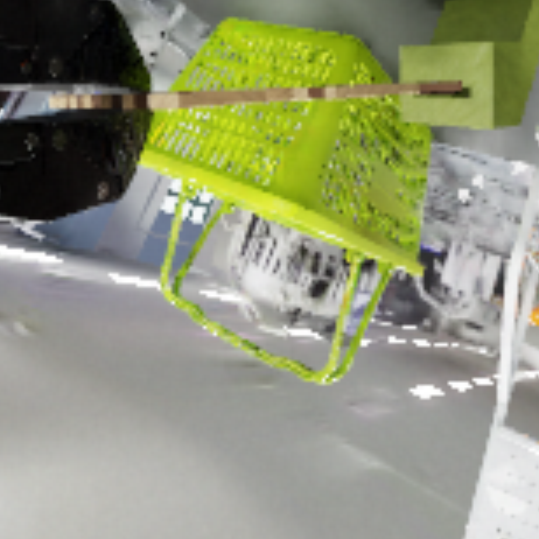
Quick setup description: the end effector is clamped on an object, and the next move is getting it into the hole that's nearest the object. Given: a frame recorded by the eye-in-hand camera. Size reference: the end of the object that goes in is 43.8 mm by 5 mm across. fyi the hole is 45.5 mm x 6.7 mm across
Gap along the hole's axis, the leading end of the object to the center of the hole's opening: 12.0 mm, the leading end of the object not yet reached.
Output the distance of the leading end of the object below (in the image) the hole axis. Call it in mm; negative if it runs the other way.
-4
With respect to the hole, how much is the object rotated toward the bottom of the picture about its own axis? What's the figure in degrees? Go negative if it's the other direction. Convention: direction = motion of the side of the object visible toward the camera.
-1.9
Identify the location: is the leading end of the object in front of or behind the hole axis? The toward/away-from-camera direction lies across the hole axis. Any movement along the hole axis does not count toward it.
behind
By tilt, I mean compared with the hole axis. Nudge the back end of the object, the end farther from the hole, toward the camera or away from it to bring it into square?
Away from it
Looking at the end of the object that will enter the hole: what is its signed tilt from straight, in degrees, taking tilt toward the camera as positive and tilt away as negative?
-1.9°
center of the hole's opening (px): (440, 91)
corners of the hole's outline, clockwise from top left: (413, 86), (471, 86), (471, 98), (413, 96)
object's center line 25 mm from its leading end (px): (389, 87)
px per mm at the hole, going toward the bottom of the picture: 1.6
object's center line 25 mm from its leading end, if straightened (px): (388, 87)
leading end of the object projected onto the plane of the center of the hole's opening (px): (428, 85)
